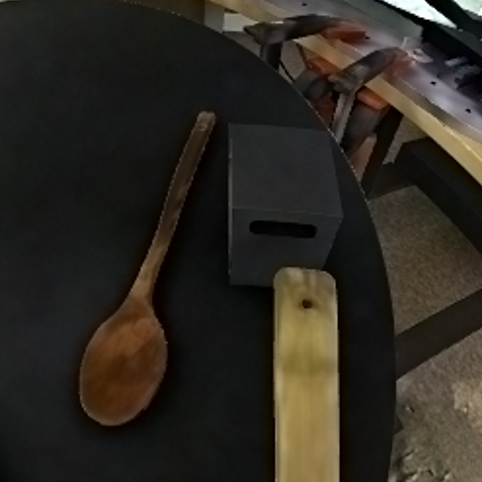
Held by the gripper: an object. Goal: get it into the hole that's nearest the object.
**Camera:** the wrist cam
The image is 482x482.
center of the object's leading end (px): (304,271)
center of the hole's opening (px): (283,229)
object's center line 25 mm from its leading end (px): (307,320)
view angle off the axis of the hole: 52 degrees
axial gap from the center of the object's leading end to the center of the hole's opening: 20.0 mm
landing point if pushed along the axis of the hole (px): (301,235)
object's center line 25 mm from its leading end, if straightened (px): (308,322)

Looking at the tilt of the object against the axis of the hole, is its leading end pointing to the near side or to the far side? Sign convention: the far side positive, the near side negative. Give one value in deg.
4

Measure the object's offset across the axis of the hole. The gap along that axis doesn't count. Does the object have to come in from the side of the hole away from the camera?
Yes

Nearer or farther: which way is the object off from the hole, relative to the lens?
Farther

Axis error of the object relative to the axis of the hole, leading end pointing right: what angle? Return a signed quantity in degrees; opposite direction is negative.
0
